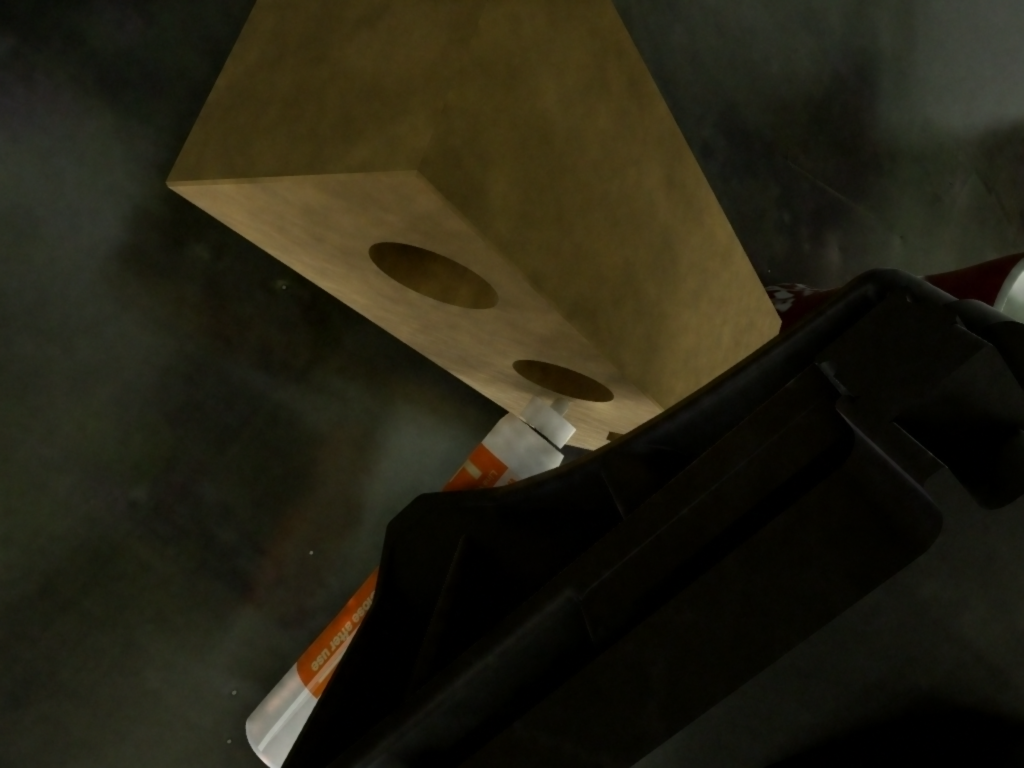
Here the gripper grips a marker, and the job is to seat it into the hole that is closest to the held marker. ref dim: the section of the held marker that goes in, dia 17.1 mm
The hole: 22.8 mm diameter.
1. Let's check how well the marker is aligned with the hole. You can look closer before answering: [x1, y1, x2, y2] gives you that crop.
[470, 350, 710, 590]
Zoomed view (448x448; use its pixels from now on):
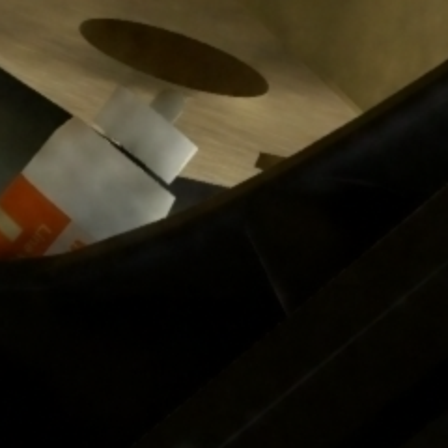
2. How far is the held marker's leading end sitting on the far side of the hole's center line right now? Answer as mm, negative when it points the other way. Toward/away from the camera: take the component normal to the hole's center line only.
10.5
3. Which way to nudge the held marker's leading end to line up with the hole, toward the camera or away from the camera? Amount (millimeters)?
10.5 mm toward
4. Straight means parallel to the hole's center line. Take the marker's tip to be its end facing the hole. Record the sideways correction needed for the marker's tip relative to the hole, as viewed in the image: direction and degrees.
Left, 21°
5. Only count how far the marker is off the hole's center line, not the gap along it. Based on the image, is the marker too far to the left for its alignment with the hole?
No
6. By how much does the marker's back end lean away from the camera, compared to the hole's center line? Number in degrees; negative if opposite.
9
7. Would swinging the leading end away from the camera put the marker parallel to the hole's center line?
yes
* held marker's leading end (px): (180, 90)
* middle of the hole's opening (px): (173, 59)
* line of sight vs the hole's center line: 76 degrees
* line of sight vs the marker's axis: 86 degrees
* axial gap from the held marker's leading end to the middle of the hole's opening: 0.8 mm
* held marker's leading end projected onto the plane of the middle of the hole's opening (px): (182, 84)
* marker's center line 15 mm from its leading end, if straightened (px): (141, 206)
